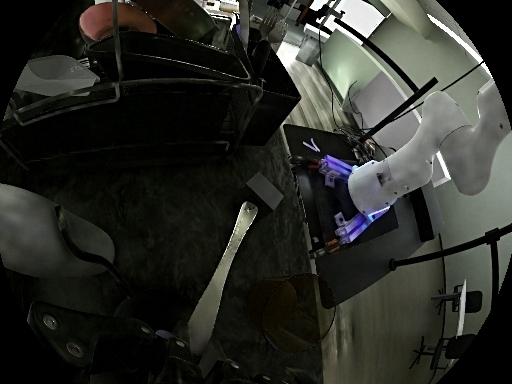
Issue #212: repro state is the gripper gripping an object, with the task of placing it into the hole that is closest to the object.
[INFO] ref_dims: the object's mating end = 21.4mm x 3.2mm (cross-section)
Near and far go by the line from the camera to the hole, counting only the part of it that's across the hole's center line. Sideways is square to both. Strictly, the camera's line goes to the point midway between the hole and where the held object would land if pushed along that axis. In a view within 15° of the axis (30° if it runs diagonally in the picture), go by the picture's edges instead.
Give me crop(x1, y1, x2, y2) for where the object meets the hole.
crop(190, 160, 290, 260)
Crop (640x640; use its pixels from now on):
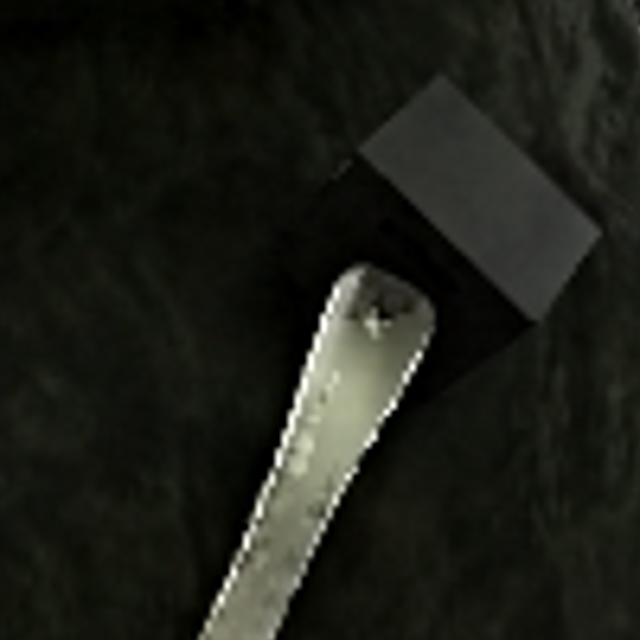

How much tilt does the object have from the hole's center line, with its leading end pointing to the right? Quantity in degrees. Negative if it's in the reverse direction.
-11

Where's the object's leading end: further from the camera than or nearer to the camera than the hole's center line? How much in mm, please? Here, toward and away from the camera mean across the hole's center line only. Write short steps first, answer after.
Leading end at (394, 280), hole at (419, 257)
Gap along the axis ≈ 12.5 mm
Pushed straight in, it lands at (423, 248)
Its miss has a component of 10.2 px nearer to the camera
Scale that way ≈ 3.27 px/mm
Offset = 10.2 / 3.27 = 3.1 mm
Final answer: Nearer, 3.1 mm

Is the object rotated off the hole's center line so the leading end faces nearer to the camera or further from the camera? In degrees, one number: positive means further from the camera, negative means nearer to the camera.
12

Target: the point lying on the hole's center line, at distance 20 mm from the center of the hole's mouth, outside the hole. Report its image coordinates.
(372, 310)

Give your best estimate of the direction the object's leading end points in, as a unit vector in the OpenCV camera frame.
[0.22, -0.50, 0.84]

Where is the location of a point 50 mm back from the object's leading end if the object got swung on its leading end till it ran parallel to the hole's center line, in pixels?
(257, 435)

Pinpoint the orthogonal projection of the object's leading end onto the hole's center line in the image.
(390, 290)
